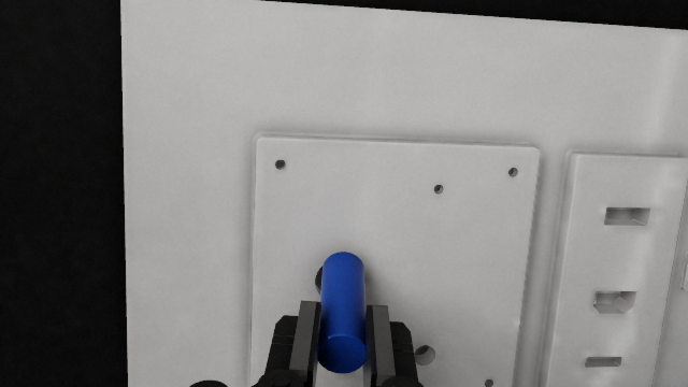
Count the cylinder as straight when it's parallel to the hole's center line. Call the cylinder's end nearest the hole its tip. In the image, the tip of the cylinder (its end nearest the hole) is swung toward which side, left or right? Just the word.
right
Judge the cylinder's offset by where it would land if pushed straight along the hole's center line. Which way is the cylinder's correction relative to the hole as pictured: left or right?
Left
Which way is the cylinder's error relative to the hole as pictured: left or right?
Right
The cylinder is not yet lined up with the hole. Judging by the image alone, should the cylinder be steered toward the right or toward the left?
Toward the left
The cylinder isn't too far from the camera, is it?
No, it isn't.
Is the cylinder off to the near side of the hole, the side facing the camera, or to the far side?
near
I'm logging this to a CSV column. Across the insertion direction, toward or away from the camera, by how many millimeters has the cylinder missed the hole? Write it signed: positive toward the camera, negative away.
4.8
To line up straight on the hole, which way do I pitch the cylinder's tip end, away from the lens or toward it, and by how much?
Away from the lens, 10°
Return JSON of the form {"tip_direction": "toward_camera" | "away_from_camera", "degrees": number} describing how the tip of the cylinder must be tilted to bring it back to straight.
{"tip_direction": "away_from_camera", "degrees": 10}
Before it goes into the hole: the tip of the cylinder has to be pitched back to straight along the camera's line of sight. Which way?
Away from the lens
